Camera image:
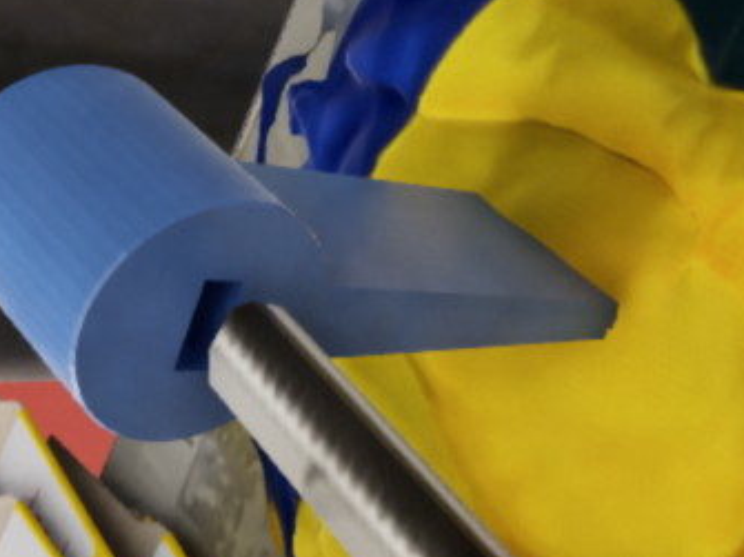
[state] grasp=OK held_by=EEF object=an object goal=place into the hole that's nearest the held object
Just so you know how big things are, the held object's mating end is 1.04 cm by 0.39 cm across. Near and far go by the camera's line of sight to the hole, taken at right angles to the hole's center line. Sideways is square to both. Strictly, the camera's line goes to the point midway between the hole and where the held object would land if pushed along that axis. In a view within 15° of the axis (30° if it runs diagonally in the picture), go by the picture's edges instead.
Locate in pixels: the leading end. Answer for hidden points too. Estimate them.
(234, 332)
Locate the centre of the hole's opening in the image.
(208, 326)
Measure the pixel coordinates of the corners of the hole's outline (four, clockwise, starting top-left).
(205, 280), (243, 281), (210, 370), (172, 371)
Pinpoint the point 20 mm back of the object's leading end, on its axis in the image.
(326, 437)
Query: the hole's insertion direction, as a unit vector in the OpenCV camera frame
[-0.66, -0.47, 0.59]
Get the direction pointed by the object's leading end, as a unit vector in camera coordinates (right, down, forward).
[-0.62, -0.48, 0.62]
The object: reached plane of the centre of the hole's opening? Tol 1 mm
yes
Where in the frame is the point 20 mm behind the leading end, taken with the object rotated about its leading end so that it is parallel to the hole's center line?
(335, 434)
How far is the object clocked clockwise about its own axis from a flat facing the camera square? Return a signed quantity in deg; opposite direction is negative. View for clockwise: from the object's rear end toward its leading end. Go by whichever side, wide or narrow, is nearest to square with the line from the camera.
-30.3
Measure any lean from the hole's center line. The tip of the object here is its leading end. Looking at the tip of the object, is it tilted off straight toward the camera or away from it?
Away
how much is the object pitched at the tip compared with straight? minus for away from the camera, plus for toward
-1.9°
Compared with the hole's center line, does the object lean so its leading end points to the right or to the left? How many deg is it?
right, 2.3°
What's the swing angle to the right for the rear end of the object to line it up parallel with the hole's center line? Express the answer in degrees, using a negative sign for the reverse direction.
2.3
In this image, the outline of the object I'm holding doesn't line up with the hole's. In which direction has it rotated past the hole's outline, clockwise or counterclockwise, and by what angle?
Clockwise, 8.3°.
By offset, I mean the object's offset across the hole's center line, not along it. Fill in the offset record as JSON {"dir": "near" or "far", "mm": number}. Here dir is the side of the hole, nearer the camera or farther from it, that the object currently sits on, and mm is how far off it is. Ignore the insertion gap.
{"dir": "far", "mm": 2.6}
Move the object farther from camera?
No
